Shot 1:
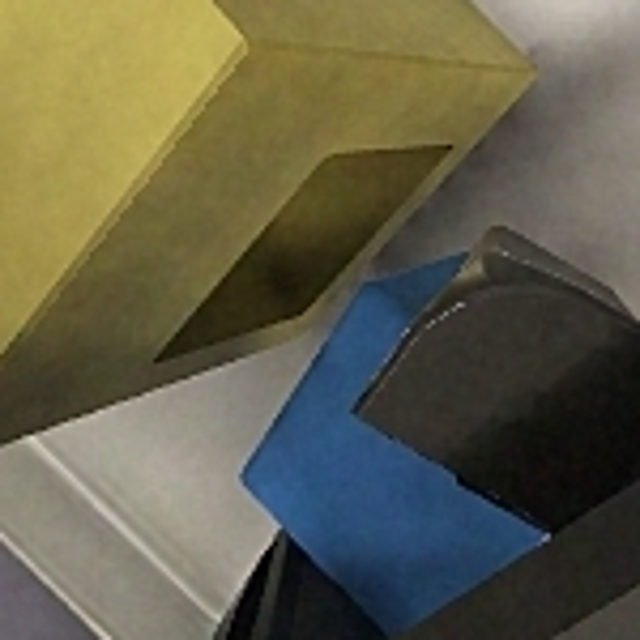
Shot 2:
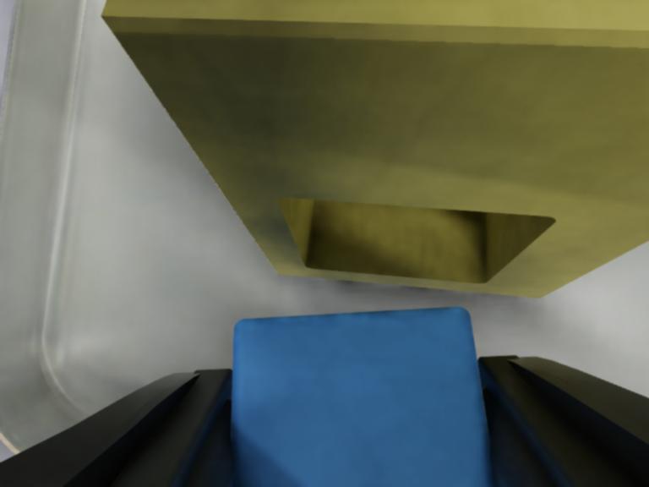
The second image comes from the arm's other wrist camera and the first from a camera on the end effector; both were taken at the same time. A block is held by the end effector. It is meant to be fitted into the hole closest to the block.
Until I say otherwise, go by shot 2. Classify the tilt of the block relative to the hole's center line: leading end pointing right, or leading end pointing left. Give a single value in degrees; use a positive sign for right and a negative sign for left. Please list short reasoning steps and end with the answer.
Leading end at (351, 327)
20 mm back along its center line: (358, 440)
If it were straight, that would be at (341, 439)
The difference has a component of 17.6 px right
At about 5.61 px/mm, that's 17.6 / 5.61 = 3.1 mm
Its rear end leans asin(3.1 / 20) = 9° that way, so its leading end points left
Final answer: -9
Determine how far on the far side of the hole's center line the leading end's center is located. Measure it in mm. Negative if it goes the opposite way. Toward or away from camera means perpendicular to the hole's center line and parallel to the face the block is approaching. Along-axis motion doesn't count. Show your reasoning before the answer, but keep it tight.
Shot 2: leading end at (351, 327), hole at (400, 249)
Shot 1: leading end at (358, 355), hole at (313, 247)
Let g be the gap along the axis, d the offset away from shot 2's camera, and s the offset to the right in shot 2
s ≈ -8.3 mm
In shot 2 it looks 15.7 mm out along the axis: 0.95 g + 0.32 d + 0.02 s = 15.7
In shot 1 it looks -5.2 mm across the axis (right is positive): 0.49 d + 0.87 s = -5.2
Solving: g = 15.3 mm, d = 4.1 mm
Final answer: +4.1
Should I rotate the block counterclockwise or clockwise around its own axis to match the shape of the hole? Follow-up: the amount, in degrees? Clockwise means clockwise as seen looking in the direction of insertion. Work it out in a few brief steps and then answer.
Across its leading end, its midline runs from (257, 332) to (448, 322)
Matched to the hole, that would run from (257, 332) to (448, 322)
So it's rolled about 0°
Final answer: 0°
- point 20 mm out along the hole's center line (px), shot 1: (398, 349)
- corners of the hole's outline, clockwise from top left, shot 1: (327, 153), (456, 144), (302, 315), (147, 366)
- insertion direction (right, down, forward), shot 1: [-0.64, -0.70, 0.32]
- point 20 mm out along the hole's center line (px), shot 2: (394, 354)
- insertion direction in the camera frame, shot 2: [0.11, -0.94, 0.32]
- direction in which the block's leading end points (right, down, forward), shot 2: [-0.04, -0.94, 0.33]
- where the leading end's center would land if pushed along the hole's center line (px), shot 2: (358, 252)
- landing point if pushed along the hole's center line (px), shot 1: (296, 279)
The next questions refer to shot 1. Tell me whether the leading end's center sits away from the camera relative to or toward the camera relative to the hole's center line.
away
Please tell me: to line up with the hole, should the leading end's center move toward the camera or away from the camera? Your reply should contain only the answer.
toward
